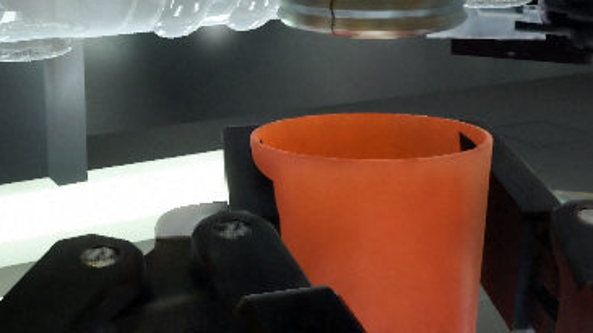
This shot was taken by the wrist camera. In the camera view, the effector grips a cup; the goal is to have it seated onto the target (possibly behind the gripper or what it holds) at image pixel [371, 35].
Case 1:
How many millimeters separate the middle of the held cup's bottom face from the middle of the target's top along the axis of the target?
17.1 mm
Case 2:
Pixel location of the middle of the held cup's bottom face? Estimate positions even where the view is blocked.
[367, 131]
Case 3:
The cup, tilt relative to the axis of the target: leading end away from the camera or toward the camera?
Away
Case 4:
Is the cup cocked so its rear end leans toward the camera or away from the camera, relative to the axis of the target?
Toward
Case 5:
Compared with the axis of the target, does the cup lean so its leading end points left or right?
Left
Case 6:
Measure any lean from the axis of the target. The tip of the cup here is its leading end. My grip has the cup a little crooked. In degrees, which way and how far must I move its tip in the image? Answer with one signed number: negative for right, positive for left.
-2.6°
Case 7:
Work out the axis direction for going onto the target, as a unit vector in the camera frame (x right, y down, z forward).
[-0.02, -0.99, -0.17]
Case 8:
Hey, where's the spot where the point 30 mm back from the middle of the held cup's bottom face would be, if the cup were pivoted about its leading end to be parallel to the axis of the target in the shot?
[365, 294]
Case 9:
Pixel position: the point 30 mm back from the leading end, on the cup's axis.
[373, 300]
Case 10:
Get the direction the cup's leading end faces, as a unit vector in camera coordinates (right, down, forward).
[-0.05, -1.00, -0.08]
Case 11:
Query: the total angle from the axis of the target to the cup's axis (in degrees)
5.2°
